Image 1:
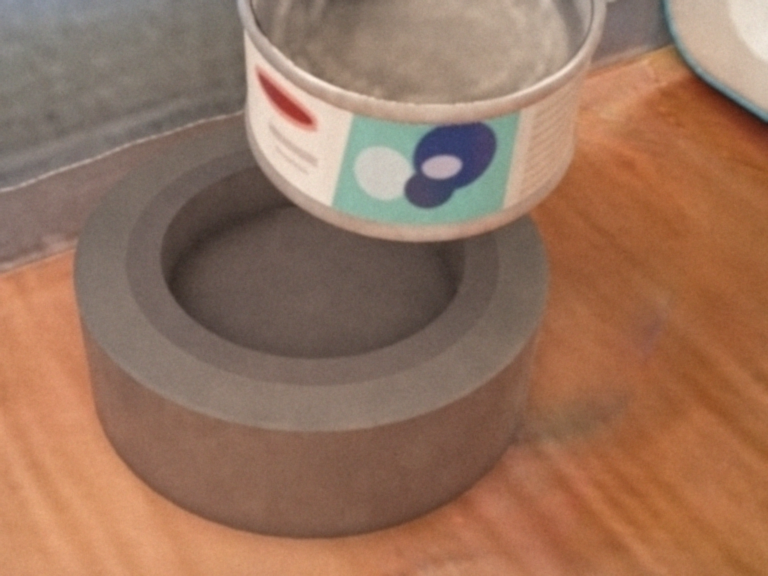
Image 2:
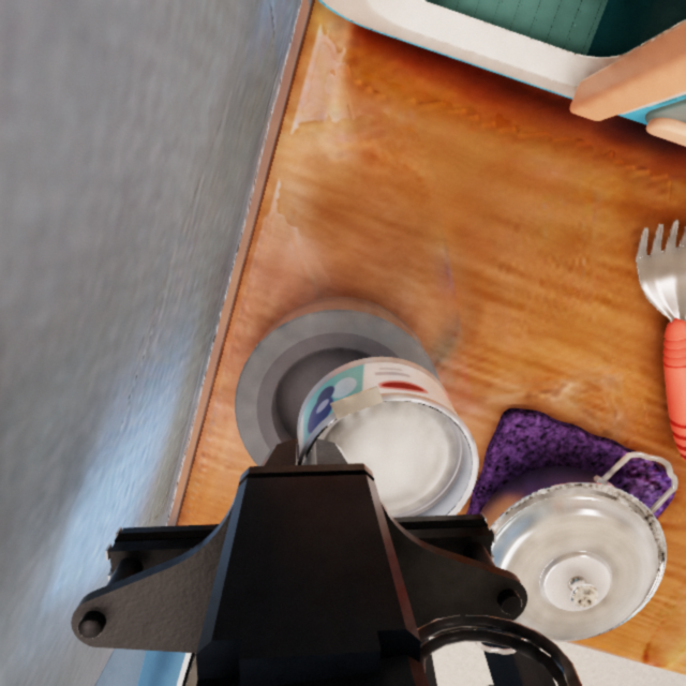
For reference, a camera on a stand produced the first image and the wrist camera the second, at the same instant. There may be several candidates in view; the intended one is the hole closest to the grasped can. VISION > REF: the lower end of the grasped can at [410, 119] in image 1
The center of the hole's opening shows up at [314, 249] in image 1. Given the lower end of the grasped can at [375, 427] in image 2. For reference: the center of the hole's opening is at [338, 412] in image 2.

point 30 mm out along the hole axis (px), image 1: [315, 138]
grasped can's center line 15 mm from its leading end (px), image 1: [415, 61]
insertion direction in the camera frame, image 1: [-0.05, 0.74, 0.67]
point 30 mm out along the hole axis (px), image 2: [337, 440]
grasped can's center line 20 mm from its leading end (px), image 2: [383, 455]
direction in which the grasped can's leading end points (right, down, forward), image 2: [-0.08, -0.39, 0.92]
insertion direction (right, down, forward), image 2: [0.02, -0.27, 0.96]
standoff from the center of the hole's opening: 37.6 mm
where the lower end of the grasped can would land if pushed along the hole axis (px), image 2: [372, 394]
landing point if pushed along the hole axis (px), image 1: [399, 260]
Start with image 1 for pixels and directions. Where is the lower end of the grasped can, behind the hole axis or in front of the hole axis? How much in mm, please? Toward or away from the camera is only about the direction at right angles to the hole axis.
in front, 2.4 mm
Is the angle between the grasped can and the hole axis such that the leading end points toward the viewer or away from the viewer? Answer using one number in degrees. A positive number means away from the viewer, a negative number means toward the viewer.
9
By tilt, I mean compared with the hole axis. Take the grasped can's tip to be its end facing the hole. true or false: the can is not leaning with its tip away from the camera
false
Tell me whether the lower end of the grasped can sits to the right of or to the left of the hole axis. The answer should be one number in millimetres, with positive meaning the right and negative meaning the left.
19.1
